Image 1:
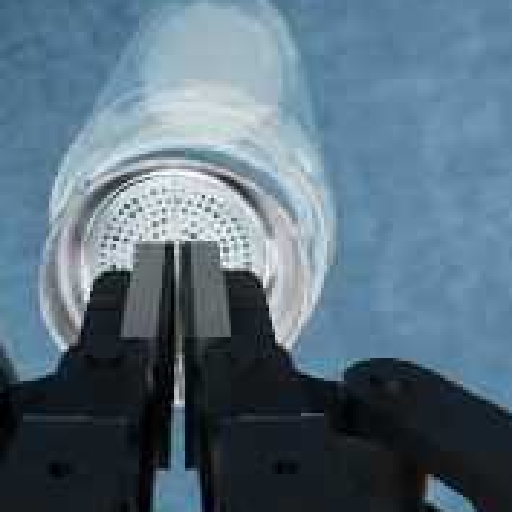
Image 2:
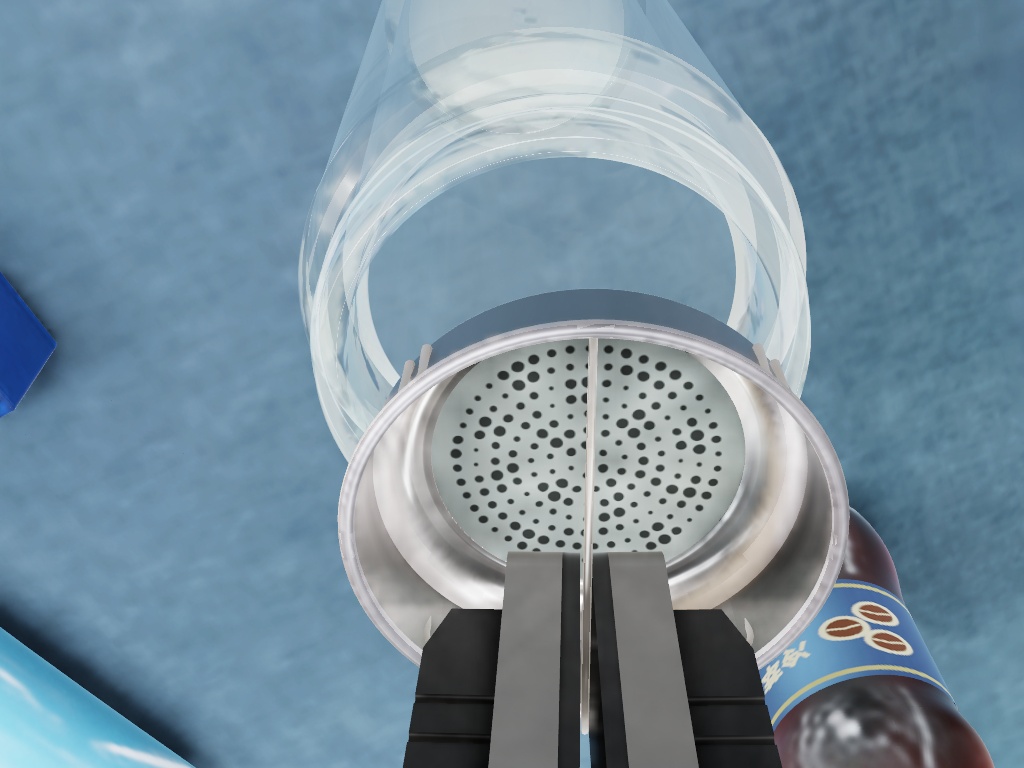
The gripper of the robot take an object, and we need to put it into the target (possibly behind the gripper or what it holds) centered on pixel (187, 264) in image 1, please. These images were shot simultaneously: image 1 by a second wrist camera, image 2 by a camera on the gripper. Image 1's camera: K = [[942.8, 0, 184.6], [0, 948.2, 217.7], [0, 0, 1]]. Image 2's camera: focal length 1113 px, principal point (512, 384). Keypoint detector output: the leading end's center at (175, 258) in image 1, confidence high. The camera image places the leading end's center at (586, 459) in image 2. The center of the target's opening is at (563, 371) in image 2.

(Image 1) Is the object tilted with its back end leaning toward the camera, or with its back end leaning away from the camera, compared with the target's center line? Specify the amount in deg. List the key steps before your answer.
Leading end at (175, 258)
10 mm back along its center line: (174, 278)
If it were straight, that would be at (171, 279)
The difference has a component of 1.7 px toward the camera
At about 4.67 px/mm, that's 1.7 / 4.67 = 0.4 mm
Its back end leans asin(0.4 / 10) = 2° that way, so its leading end points away from the camera
So: toward, 2°
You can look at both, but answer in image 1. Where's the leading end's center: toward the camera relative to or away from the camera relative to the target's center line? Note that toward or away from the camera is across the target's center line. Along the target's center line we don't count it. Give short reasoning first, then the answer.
Image 1: leading end at (175, 258), target at (187, 264)
Image 2: leading end at (586, 459), target at (563, 371)
Let g be the gap along the axis, d the offset away from image 1's camera, and s the offset to the right in image 1
s ≈ -2.7 mm
In image 1 it looks -0.8 mm out along the axis: 0.43 g + 0.9 d + 0.01 s = -0.8
In image 2 it looks 10.2 mm out along the axis: 0.5 g - 0.83 d - 0.24 s = 10.2
Solving: g = 9.9 mm, d = -5.6 mm
So: toward
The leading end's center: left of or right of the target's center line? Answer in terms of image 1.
left
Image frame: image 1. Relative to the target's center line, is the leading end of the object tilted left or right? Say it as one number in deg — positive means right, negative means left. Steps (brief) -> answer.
Leading end at (175, 258)
10 mm back along its center line: (174, 278)
If it were straight, that would be at (171, 279)
The difference has a component of 3.0 px right
At about 5.17 px/mm, that's 3.0 / 5.17 = 0.6 mm
Its back end leans asin(0.6 / 10) = 3° that way, so its leading end points left
So: -3
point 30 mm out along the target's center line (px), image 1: (176, 332)
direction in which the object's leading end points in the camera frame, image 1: [0.00, -0.35, 0.94]
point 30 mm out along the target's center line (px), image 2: (587, 529)
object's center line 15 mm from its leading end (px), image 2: (590, 546)
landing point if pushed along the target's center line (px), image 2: (578, 413)
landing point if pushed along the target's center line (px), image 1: (178, 238)
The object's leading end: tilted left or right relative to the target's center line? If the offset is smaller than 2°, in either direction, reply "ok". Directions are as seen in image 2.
right
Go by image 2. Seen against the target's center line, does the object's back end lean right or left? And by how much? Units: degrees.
left, 4°
